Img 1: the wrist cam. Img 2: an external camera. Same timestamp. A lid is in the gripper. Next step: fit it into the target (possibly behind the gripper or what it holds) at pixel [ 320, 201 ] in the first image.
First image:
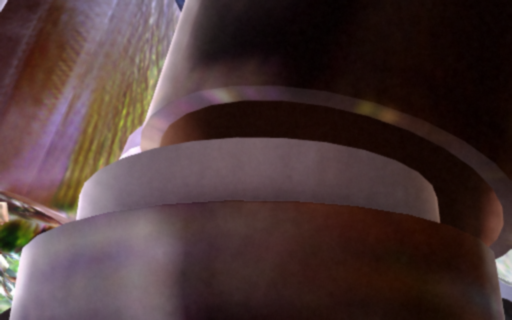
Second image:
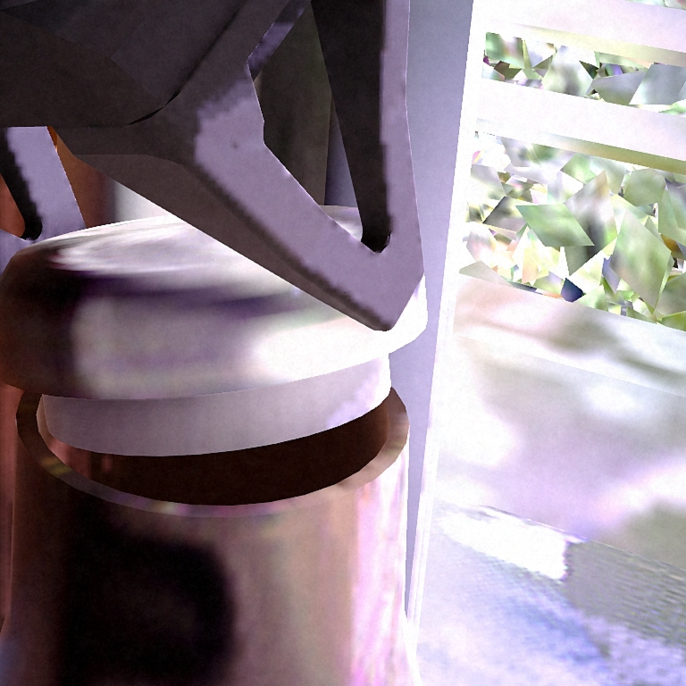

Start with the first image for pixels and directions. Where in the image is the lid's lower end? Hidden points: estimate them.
(257, 214)
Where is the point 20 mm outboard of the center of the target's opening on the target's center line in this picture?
(299, 291)
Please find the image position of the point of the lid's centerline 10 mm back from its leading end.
(257, 266)
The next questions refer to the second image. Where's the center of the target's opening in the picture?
(215, 410)
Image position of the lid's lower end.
(220, 399)
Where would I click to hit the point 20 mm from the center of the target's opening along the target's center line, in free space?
(218, 322)
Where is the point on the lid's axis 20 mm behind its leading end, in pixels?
(208, 298)
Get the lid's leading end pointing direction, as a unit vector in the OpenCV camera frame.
[0.09, 0.97, 0.24]
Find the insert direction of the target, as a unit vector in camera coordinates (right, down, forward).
[-0.07, 0.90, 0.43]
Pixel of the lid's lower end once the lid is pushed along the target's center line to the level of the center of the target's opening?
(218, 447)
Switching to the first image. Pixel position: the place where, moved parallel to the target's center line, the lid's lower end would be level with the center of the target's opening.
(271, 167)
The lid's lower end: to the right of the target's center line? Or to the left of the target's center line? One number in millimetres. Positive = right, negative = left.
-11.5
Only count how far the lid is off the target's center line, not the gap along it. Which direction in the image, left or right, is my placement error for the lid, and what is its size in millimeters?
Left, 11.5 mm
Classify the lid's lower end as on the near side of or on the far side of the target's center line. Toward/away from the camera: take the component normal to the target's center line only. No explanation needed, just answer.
Near side
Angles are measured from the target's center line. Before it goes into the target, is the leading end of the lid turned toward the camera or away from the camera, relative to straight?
toward
